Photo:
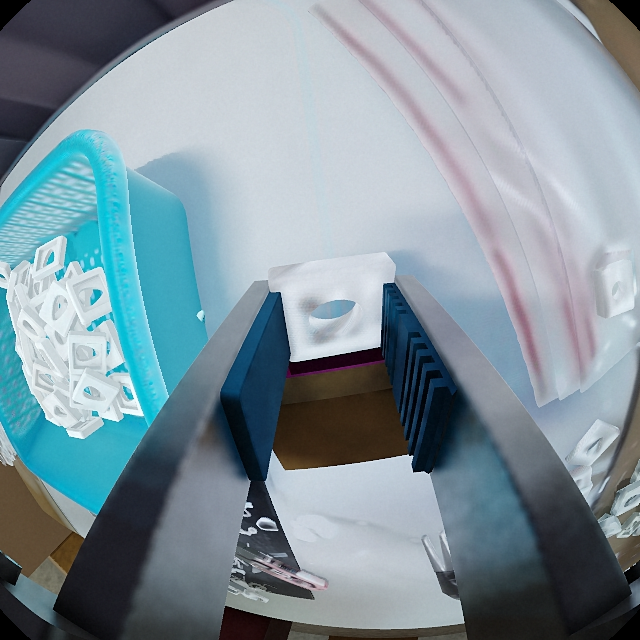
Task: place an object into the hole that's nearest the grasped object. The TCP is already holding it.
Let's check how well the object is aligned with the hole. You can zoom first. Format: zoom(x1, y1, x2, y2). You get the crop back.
zoom(210, 240, 410, 440)
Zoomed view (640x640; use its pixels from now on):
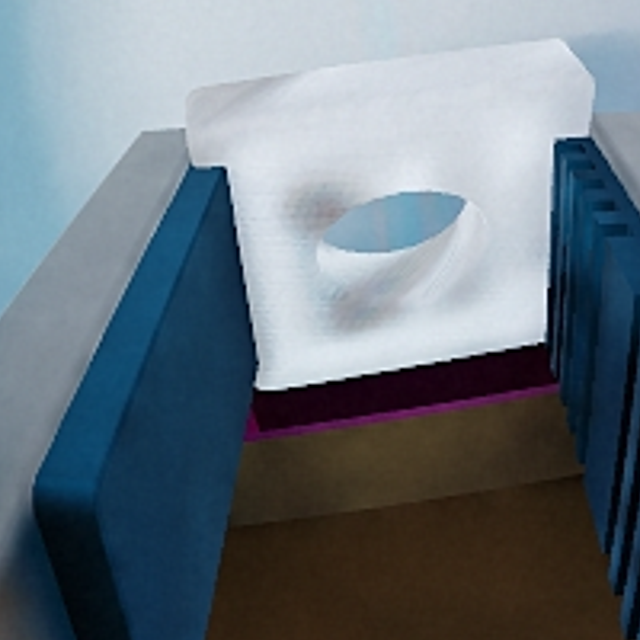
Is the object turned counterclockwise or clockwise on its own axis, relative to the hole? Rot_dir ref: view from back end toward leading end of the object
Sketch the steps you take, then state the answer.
Across its leading end, its midline runs from [250, 371] to [546, 320]
Matched to the hole, that would run from [250, 354] to [552, 336]
So it's rolled about 9° counterclockwise
Answer: Counterclockwise
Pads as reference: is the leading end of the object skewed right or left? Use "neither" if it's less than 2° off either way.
neither
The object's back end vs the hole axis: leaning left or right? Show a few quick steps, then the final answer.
Leading end at [401, 346]
20 mm back along its center line: [394, 176]
If it were straight, that would be at [361, 166]
The difference has a component of 30.0 px right
At about 11.6 px/mm, that's 30.0 / 11.6 = 2.6 mm
Its back end leans asin(2.6 / 20) = 7° that way, so its leading end points left
Answer: Right
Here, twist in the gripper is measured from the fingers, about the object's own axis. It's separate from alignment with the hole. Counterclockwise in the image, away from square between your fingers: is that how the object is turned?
Yes
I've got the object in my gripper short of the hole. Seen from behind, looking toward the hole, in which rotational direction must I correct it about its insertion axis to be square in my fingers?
Clockwise
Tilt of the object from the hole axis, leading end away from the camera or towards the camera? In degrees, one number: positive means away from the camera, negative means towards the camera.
+8
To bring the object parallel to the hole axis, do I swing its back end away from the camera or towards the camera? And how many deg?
Away, 8°
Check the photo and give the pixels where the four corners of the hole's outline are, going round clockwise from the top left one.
[233, 357], [579, 298], [606, 374], [221, 437]
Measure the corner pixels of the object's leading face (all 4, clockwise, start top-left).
[247, 347], [535, 297], [557, 343], [254, 397]
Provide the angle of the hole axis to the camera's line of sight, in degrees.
52°
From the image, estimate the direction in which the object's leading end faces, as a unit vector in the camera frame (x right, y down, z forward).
[0.06, 0.78, 0.62]
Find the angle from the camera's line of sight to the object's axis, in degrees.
46°
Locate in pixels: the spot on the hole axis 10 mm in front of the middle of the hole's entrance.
[389, 285]
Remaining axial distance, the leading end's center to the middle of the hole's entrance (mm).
3.0 mm
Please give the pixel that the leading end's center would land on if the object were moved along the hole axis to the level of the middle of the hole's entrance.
[406, 369]
